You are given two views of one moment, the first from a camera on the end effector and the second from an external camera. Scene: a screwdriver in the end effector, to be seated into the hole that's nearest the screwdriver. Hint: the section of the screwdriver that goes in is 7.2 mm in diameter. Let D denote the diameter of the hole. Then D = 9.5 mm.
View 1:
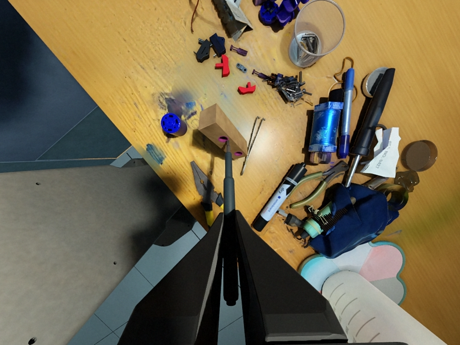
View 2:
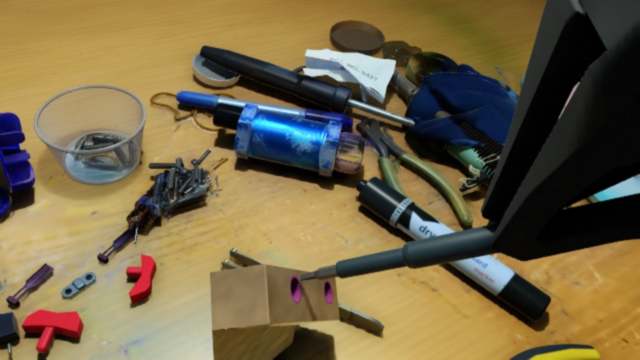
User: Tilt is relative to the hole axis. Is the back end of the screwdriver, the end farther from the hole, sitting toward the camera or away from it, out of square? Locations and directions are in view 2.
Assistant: Toward the camera
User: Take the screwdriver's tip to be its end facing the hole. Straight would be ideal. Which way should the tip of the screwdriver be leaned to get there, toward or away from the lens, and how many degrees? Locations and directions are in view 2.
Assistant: Toward the lens, 3°
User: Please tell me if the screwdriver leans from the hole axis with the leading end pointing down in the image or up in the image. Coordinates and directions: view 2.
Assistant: down
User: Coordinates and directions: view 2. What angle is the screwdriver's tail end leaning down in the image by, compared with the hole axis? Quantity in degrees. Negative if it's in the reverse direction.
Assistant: -3
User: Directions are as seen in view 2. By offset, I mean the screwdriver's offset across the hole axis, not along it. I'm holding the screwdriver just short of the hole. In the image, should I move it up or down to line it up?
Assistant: down
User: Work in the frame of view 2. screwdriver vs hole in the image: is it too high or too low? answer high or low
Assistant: high
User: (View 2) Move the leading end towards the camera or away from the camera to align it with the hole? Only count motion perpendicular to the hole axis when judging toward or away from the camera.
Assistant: towards
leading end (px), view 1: [228, 140]
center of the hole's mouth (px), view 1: [223, 139]
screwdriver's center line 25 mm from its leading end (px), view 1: [228, 159]
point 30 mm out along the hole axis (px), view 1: [223, 163]
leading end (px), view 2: [300, 277]
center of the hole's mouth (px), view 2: [295, 289]
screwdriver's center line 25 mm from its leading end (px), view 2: [356, 266]
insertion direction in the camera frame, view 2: [-0.92, 0.19, 0.33]
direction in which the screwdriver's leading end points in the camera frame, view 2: [-0.90, 0.25, 0.37]
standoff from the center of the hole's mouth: 1.3 mm
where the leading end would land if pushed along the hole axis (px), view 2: [297, 278]
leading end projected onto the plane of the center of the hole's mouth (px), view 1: [228, 139]
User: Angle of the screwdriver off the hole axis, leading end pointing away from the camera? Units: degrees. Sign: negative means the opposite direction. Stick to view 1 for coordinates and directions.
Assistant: 4
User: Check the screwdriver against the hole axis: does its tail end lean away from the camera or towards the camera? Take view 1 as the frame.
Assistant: towards
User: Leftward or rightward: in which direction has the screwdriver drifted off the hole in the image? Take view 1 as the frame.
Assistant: Rightward
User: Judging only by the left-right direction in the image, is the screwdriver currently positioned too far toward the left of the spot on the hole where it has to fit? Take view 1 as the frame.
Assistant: No
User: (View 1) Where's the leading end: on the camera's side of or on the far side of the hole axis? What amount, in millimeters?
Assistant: 0.0 mm
